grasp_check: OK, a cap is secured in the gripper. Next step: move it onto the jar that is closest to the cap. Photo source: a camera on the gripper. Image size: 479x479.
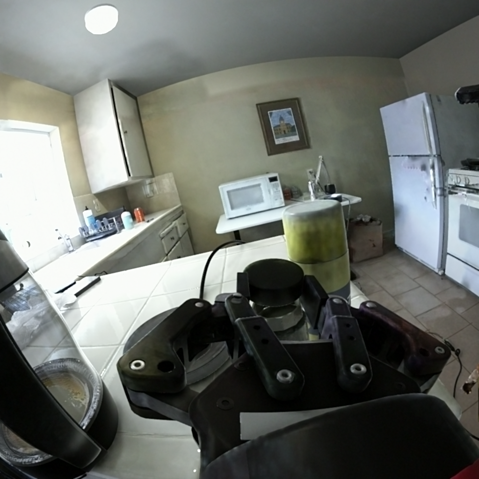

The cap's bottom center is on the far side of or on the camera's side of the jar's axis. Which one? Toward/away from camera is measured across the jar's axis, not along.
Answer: Far side

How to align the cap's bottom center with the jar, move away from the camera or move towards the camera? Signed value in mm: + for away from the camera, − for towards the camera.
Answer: -2.3

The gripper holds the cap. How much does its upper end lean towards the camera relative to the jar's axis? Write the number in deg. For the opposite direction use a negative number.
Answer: 7

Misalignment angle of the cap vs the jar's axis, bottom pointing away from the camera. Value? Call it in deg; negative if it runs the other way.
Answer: 7

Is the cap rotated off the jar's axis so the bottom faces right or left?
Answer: Left

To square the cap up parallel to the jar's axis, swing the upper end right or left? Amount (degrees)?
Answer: 9° left
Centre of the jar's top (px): (276, 303)
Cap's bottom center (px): (273, 288)
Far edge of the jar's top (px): (273, 291)
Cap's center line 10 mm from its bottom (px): (272, 277)
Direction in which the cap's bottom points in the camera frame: [0.08, 0.92, 0.39]
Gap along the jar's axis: 12.1 mm
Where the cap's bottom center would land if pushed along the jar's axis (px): (275, 302)
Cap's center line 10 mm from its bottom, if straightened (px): (270, 276)
